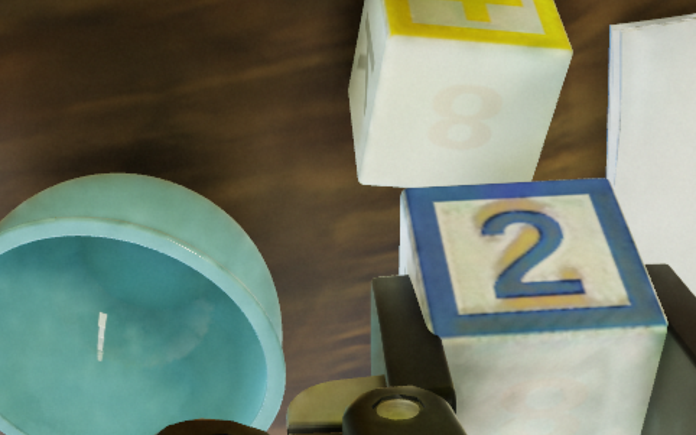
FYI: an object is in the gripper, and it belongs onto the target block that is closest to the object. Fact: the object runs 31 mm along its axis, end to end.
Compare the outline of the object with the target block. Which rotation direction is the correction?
Clockwise
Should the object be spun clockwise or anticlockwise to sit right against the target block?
clockwise
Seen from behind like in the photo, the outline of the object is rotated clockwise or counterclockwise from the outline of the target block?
counterclockwise
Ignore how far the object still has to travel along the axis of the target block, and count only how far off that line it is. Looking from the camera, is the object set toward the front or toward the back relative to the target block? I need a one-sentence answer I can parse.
It is set toward the back.
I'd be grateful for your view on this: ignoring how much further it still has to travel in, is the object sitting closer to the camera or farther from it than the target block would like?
farther
